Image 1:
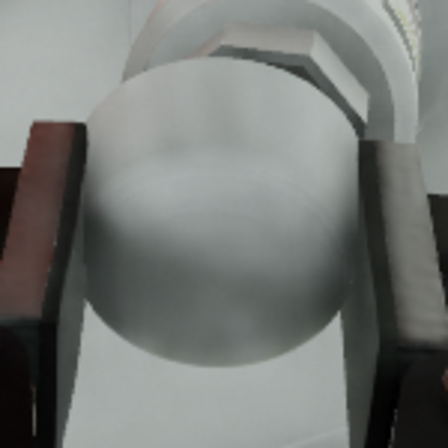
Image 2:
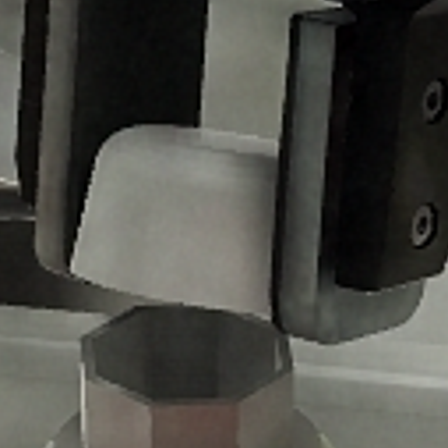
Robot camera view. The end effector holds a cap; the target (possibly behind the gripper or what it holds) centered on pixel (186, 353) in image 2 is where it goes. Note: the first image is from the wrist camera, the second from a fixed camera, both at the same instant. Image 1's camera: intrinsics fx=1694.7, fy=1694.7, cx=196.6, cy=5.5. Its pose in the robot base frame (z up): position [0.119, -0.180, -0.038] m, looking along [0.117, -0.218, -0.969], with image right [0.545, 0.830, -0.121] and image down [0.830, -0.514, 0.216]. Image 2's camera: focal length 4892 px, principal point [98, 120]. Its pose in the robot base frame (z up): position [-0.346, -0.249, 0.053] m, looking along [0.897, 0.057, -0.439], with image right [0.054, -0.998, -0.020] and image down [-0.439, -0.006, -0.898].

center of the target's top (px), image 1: [254, 152]
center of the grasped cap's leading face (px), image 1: [218, 175]
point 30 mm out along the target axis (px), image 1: [227, 244]
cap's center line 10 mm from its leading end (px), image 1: [215, 237]
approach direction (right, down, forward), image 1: [0.12, -0.22, 0.97]
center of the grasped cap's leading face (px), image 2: [206, 288]
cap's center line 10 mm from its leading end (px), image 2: [218, 203]
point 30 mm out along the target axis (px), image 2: [182, 122]
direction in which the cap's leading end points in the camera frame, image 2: [-0.14, 0.98, 0.10]
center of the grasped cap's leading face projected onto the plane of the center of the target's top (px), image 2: [206, 361]
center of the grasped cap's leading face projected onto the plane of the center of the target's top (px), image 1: [227, 149]
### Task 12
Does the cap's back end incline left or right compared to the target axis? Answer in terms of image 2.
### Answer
right
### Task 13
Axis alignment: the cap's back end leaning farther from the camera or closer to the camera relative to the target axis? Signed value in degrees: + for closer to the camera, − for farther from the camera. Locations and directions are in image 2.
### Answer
-20
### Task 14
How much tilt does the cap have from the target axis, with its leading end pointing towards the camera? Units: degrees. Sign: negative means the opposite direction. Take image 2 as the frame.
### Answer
+20
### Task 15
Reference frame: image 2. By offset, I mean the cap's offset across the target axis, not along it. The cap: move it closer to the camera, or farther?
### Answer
Farther
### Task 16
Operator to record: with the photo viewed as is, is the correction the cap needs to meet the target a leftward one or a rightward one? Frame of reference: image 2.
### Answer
Leftward
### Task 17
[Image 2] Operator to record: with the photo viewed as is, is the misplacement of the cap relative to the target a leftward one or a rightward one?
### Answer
Rightward
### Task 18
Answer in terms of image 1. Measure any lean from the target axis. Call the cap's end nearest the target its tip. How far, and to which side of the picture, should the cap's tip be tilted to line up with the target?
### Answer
10° to the right
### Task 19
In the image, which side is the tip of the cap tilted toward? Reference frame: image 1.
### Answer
Left
